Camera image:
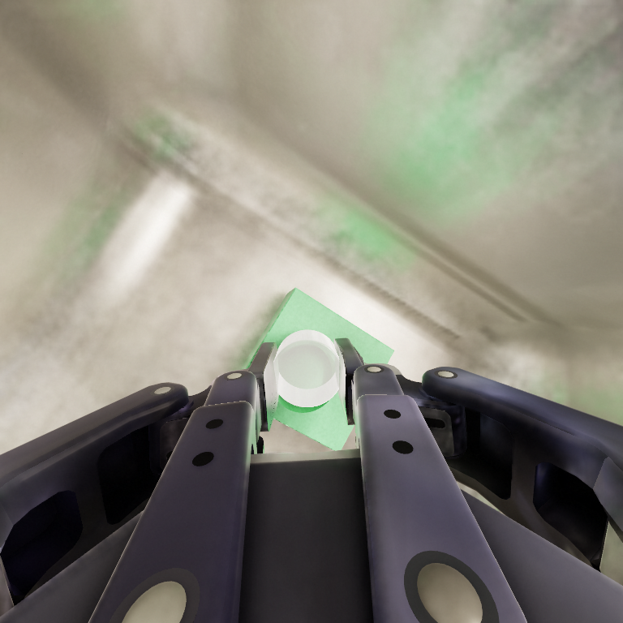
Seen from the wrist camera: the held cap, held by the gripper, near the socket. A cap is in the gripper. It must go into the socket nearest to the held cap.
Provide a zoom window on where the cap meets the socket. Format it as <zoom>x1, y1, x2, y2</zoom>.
<zoom>200, 250, 410, 460</zoom>
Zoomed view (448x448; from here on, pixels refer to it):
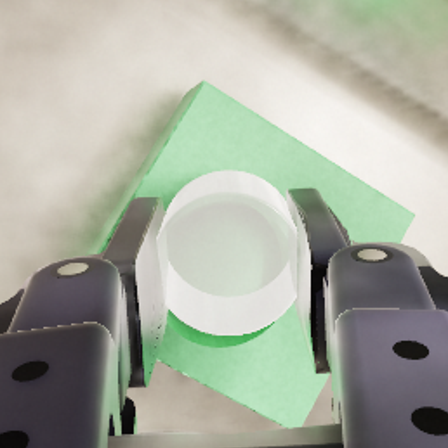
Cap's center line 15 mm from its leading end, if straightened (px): (243, 246)
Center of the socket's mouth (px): (224, 274)
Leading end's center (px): (228, 234)

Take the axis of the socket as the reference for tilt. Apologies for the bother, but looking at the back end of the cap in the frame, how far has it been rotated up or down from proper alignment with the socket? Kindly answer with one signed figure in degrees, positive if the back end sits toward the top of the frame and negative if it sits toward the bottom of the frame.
-11°

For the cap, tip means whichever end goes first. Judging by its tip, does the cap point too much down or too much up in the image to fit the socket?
up
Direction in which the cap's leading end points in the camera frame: [-0.01, -0.16, 0.99]

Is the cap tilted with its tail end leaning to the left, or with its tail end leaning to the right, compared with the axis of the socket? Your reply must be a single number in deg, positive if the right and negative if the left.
-11

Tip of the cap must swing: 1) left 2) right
1
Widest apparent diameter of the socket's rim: 149 px
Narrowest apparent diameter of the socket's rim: 140 px
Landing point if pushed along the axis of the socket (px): (224, 231)
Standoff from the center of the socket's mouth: 4.9 mm
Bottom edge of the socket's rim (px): (224, 347)
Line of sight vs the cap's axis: 20 deg

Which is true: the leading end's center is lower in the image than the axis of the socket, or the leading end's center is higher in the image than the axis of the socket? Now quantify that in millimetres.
Higher, 9.8 mm
